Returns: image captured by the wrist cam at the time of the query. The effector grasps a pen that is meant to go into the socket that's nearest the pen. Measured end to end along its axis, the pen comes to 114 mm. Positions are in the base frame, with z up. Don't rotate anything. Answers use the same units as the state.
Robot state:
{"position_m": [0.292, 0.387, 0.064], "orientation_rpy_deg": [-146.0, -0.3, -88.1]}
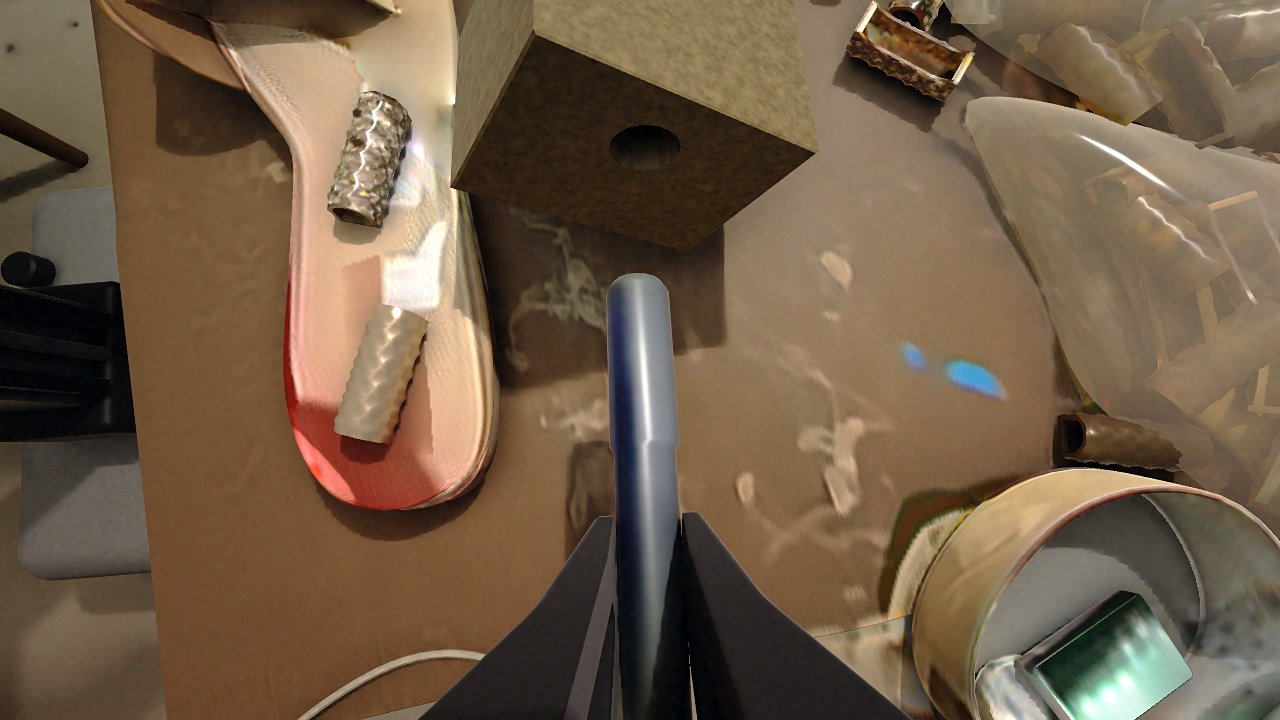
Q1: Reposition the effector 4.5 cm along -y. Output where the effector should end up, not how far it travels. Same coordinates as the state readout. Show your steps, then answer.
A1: Now at [0.292, 0.387, 0.064]
Move by [0.000, -0.045, 0.000]
x: 0.292 + 0.000 = 0.292
y: 0.387 - 0.045 = 0.342
z: 0.064 + 0.000 = 0.064
Answer: [0.292, 0.342, 0.064]
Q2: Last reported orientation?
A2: [-146.0, -0.3, -88.1]
